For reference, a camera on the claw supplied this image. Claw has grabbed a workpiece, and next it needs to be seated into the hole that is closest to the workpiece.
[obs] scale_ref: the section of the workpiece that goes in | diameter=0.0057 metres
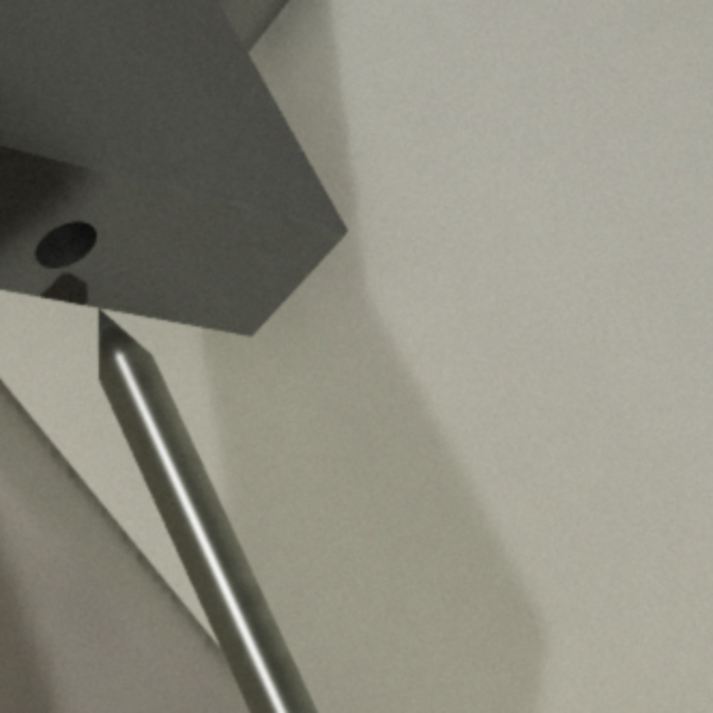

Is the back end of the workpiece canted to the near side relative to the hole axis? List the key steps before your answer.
If it were straight, the workpiece would be seen about 57° from end-on
It's seen about 61° from end-on
Its back end leans 61 - 57 = 4° to the far side, so its leading end points to the near side
Final answer: No
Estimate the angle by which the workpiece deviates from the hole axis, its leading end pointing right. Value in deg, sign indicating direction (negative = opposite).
2
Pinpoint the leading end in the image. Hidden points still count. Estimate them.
[98, 307]
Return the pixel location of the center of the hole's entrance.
[66, 245]
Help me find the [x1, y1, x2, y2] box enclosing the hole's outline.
[35, 221, 96, 268]
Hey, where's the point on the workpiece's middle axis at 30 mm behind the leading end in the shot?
[222, 581]
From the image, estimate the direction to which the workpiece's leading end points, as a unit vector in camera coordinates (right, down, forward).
[-0.41, -0.89, 0.22]
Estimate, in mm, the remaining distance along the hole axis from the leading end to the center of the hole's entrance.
7.5 mm
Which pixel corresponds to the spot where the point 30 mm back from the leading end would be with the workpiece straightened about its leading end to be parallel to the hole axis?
[229, 566]
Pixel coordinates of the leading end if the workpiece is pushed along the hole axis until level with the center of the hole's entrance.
[67, 246]
